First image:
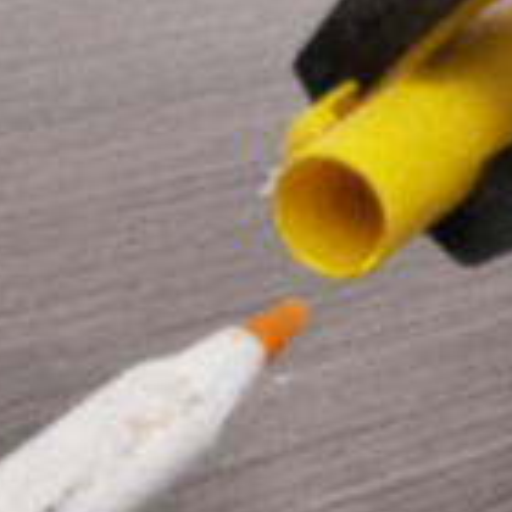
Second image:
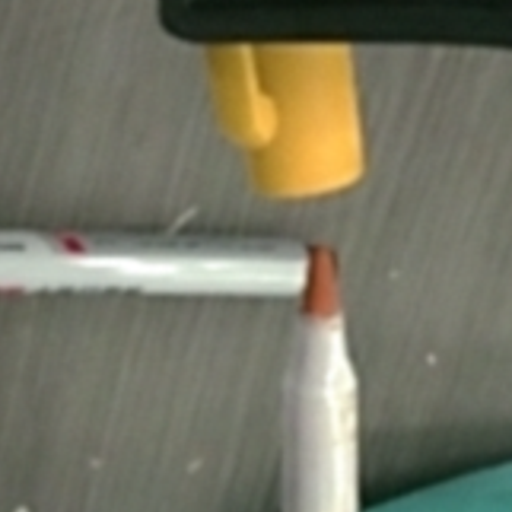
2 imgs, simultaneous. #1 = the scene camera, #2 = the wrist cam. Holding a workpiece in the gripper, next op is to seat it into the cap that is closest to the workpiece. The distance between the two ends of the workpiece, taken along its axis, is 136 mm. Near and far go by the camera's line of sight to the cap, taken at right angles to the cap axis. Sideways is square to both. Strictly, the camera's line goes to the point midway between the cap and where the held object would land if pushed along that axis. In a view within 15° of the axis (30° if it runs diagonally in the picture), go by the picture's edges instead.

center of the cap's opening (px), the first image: (329, 216)
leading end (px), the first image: (300, 307)
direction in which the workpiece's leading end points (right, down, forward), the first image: [0.48, -0.33, 0.81]
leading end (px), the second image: (319, 245)
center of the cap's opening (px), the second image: (307, 178)
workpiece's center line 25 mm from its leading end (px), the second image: (319, 450)
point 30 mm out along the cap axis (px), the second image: (346, 446)
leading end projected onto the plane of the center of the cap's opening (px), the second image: (308, 166)
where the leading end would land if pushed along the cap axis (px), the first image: (353, 264)
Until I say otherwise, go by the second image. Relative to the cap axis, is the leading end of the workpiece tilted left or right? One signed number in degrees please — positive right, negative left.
8
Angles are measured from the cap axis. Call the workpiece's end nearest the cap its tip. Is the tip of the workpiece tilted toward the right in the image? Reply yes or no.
yes
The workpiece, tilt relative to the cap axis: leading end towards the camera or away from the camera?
towards
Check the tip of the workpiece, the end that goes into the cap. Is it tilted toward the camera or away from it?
Toward the camera
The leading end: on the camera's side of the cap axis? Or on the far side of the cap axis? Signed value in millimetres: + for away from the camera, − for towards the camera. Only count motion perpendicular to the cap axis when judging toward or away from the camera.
4.2
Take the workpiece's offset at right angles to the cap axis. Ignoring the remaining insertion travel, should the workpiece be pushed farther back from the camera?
No.
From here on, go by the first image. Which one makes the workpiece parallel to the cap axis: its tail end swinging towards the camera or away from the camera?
towards
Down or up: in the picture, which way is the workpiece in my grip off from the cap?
down
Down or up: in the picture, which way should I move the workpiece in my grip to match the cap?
up
